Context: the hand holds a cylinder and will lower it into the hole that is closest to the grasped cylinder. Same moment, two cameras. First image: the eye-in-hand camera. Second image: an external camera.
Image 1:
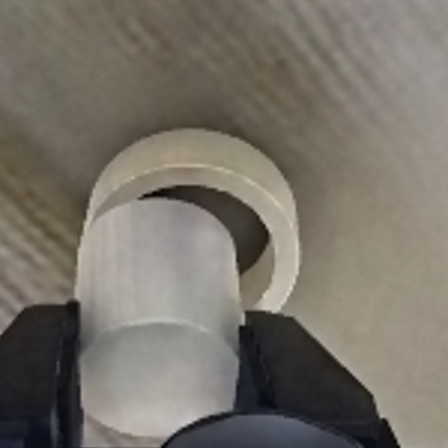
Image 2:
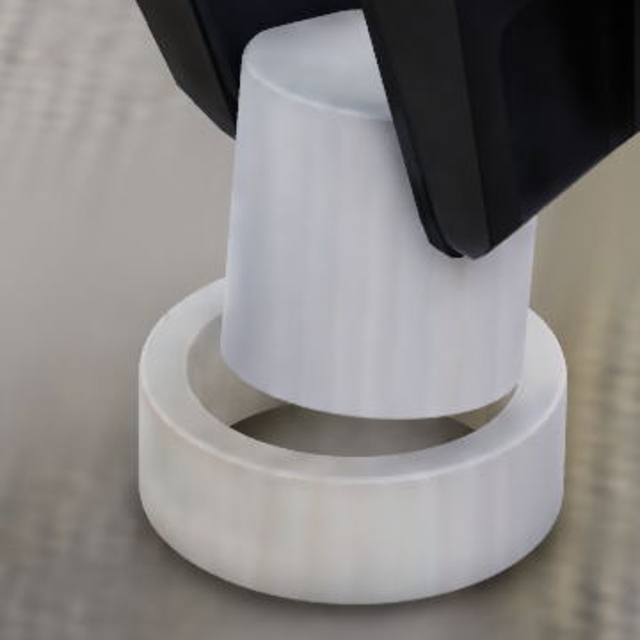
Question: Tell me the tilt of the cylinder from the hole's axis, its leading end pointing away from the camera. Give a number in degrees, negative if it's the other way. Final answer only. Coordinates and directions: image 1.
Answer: -9
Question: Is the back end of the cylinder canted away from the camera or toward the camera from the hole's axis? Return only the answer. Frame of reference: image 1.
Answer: Away
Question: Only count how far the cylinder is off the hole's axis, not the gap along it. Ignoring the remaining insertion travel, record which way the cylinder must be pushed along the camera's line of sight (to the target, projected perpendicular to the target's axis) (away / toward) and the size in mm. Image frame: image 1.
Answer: Away, 2.9 mm
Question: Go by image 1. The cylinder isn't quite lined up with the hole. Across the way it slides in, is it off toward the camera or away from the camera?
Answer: toward
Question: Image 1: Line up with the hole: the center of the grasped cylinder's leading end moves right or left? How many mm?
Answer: Right, 6.1 mm
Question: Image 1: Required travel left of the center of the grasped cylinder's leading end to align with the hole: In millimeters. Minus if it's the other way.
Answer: -6.1
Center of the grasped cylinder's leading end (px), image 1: [156, 258]
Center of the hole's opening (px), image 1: [188, 261]
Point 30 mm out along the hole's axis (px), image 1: [182, 359]
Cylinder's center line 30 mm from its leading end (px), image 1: [158, 379]
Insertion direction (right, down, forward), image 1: [0.09, -0.55, 0.83]
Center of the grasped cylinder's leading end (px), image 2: [371, 359]
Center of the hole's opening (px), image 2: [353, 362]
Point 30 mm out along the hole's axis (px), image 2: [357, 96]
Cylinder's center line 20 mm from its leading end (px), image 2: [387, 167]
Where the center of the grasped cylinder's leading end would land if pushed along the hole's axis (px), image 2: [370, 398]
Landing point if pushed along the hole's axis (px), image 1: [158, 245]
